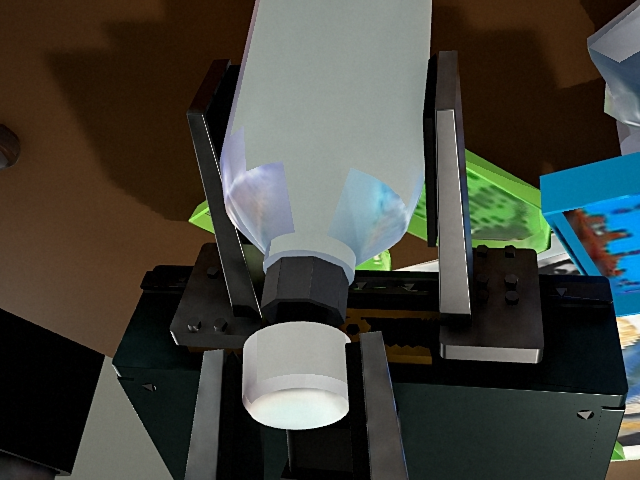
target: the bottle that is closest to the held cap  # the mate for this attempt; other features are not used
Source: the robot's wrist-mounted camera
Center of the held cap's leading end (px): (297, 349)
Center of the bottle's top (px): (302, 316)
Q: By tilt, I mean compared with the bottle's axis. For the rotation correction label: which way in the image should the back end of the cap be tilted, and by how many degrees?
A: Left, 8°
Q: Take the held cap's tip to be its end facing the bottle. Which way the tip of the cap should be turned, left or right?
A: It should be turned to the right.
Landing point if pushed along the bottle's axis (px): (301, 325)
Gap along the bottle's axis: 5.2 mm
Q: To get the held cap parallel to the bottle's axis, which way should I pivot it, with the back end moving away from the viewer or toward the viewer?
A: Away
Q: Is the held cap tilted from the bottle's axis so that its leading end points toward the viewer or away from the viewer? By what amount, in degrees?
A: 8° away
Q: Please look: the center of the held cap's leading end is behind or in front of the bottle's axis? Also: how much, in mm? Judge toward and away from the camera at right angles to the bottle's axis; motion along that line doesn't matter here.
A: 4.8 mm behind
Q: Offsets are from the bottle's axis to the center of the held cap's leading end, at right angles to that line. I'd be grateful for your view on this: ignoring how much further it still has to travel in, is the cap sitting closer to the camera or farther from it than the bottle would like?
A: farther
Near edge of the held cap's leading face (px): (300, 321)
